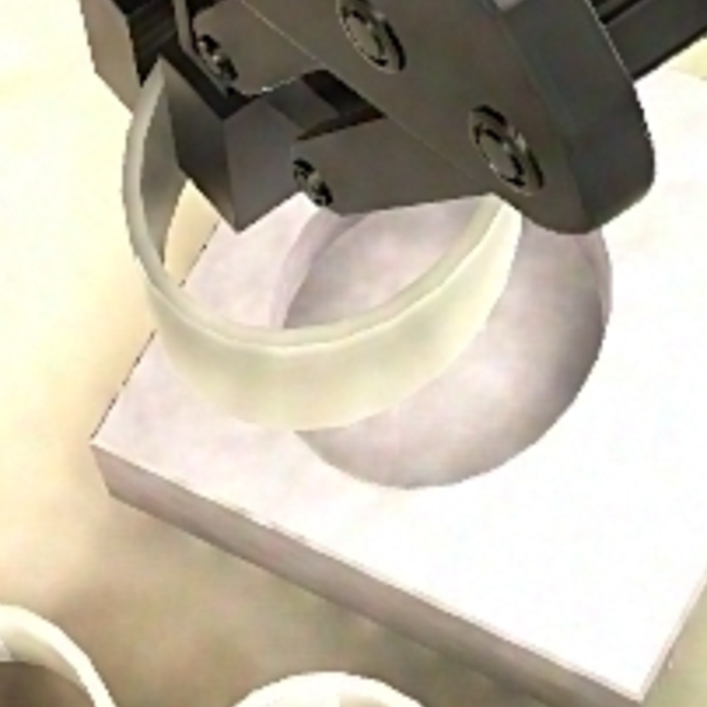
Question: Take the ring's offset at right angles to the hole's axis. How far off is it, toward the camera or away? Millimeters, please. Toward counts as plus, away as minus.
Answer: +6.3 mm
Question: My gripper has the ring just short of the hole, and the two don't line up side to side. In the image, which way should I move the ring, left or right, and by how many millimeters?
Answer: Right, 8.3 mm
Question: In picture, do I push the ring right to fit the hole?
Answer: Yes
